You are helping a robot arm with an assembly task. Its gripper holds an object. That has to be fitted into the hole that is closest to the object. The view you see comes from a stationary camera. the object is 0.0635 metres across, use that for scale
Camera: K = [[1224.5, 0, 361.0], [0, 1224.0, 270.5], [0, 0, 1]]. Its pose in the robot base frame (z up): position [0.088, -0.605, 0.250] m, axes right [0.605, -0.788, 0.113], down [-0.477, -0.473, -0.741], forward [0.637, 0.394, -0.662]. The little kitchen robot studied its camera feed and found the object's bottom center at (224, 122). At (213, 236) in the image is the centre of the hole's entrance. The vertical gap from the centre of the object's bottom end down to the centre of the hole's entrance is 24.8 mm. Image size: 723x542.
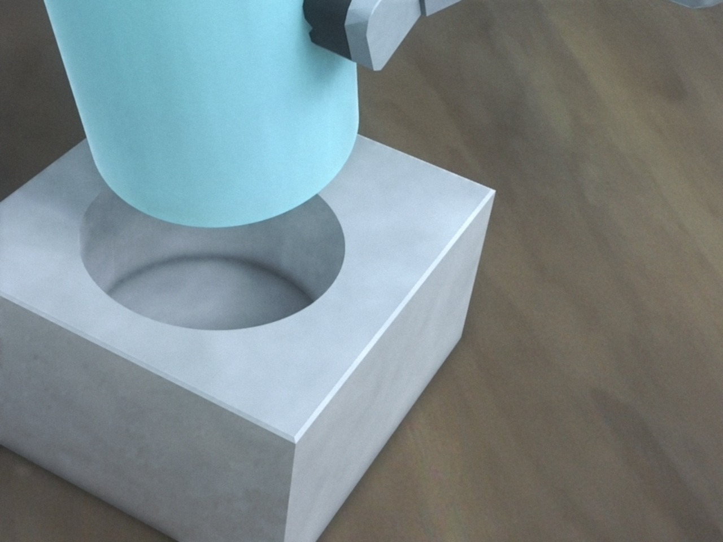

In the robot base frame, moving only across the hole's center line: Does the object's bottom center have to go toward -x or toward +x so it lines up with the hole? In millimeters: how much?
-x, 10.7 mm
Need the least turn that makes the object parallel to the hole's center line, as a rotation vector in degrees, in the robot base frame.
[-1, 15, 0]
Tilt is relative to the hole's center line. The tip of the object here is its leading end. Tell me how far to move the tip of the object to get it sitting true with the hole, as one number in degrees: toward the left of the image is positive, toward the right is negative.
9°
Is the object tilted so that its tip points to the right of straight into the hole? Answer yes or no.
yes
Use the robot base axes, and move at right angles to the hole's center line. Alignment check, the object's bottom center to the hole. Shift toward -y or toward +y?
-y
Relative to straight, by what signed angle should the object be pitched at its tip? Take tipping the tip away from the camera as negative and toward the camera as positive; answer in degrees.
+12°
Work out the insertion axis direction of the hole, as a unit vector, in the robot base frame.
[0.00, 0.00, -1.00]
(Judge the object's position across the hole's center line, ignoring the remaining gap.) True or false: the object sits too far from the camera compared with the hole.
True
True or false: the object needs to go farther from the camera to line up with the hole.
False
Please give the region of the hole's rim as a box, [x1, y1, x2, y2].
[79, 157, 345, 330]
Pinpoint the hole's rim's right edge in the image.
(345, 243)
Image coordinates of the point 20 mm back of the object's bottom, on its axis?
(214, 61)
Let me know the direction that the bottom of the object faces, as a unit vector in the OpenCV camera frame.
[0.03, 0.58, 0.81]
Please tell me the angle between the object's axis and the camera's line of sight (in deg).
43 degrees
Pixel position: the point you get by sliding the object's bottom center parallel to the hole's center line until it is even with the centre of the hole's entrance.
(220, 203)
